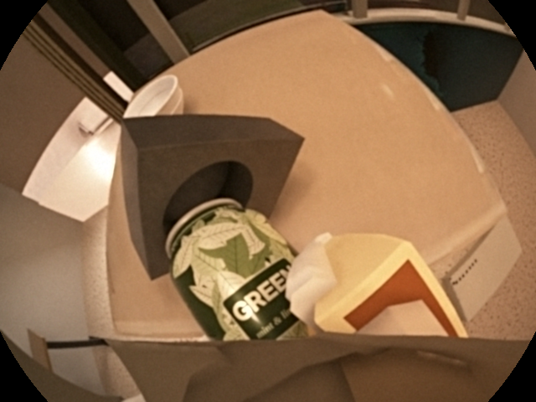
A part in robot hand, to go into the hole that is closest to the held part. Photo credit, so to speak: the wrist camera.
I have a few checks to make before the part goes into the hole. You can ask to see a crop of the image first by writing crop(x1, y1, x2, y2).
crop(80, 90, 390, 400)
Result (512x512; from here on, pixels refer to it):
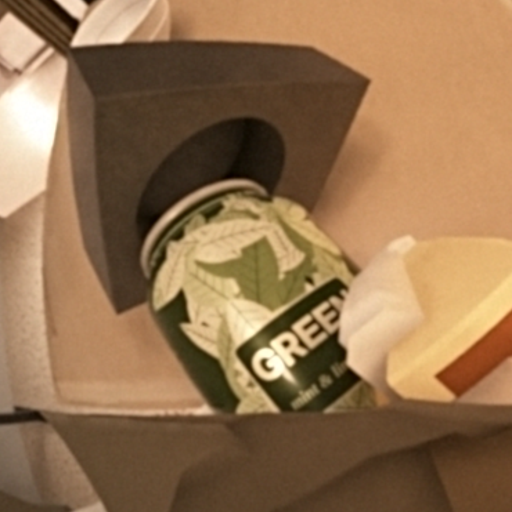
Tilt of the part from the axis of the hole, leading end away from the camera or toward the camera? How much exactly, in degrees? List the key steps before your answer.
If it were straight, the part would be seen about 59° from end-on
It's seen about 59° from end-on
Its tail end leans 59 - 59 = 0°
Final answer: 0°
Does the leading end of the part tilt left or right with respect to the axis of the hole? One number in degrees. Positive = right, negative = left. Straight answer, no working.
3
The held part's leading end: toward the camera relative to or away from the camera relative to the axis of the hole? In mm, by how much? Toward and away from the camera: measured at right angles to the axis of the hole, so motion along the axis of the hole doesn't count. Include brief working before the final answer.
Leading end at [207, 236], hole at [217, 196]
Gap along the axis ≈ 9.5 mm
Pushed straight in, it lands at [194, 219]
Its miss has a component of 2.8 px away from the camera
Scale that way ≈ 1.47 px/mm
Offset = 2.8 / 1.47 = 1.9 mm
Final answer: away, 1.9 mm
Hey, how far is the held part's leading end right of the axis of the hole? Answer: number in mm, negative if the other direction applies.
-12.9
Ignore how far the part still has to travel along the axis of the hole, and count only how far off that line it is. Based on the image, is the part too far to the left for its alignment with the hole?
Yes
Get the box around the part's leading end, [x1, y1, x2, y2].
[140, 178, 266, 282]
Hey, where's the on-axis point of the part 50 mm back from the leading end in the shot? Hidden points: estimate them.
[291, 344]
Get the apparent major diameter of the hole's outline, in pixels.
178 px
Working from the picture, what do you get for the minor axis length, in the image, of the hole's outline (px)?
105 px
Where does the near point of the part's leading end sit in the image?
[175, 203]
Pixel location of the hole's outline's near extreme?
[180, 143]
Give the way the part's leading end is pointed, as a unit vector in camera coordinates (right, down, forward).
[-0.64, -0.63, 0.44]
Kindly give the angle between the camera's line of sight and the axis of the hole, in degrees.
55°
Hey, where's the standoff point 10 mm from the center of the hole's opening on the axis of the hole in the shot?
[232, 212]
